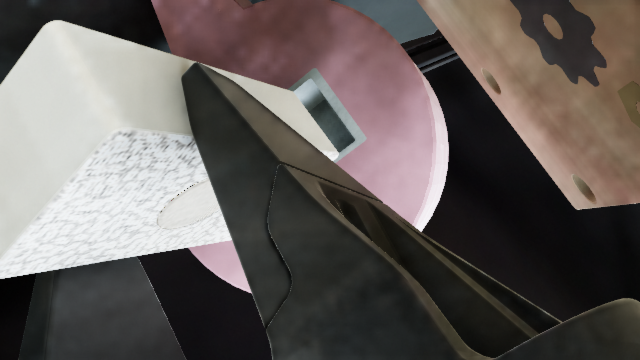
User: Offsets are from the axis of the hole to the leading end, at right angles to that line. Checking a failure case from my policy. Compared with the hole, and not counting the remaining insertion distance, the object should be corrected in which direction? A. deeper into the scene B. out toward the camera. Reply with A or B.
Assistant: A

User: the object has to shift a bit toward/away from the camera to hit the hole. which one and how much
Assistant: away, 1.0 mm

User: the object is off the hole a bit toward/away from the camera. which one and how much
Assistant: toward, 1.0 mm

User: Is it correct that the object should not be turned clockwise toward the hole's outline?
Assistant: No

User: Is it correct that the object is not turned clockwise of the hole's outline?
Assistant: Yes

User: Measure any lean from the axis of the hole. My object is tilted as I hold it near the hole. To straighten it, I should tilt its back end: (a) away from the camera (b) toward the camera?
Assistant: b

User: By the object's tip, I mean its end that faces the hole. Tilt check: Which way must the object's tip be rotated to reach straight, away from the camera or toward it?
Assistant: The tip must be rotated 7° away from the camera.

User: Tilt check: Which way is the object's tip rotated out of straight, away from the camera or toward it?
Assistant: The tip is rotated 7° toward the camera.

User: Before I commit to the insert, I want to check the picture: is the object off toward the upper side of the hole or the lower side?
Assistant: It's off toward the lower side in the picture.

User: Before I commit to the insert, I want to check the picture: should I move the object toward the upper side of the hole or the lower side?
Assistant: Move it toward the upper side in the picture.
